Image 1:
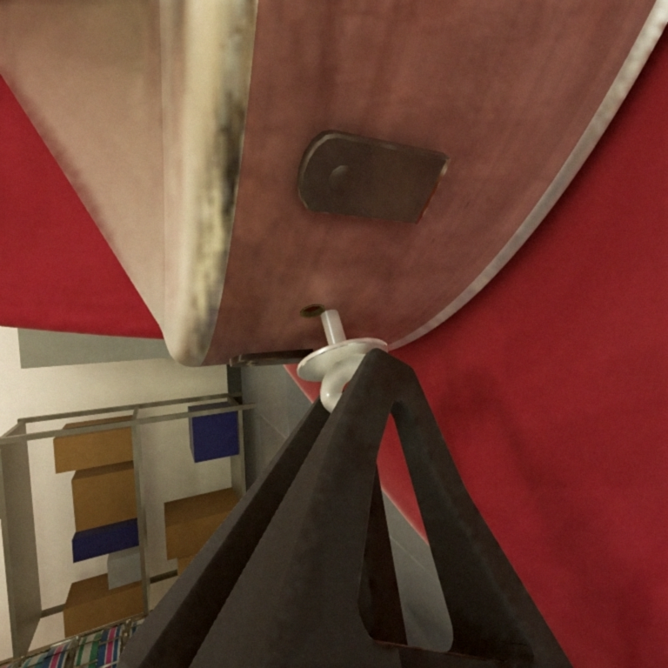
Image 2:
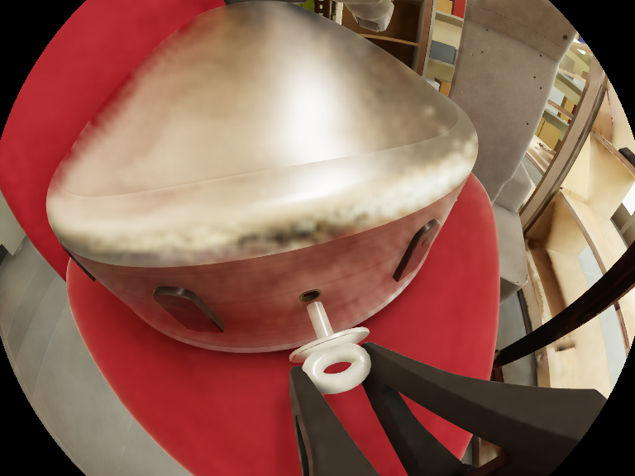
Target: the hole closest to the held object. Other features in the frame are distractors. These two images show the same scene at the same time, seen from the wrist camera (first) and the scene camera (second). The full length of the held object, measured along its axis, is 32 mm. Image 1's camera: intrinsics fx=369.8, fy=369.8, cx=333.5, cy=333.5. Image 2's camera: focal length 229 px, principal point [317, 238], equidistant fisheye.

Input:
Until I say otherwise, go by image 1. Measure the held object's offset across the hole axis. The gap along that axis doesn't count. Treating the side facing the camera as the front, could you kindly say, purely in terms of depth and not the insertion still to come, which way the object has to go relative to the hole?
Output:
Toward the front
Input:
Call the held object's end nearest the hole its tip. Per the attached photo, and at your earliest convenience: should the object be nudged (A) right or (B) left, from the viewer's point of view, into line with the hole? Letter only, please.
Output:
B
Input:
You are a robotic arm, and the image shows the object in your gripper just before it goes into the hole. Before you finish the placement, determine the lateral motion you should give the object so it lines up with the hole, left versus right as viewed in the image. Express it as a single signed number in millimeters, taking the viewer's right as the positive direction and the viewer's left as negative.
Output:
-4.7 mm
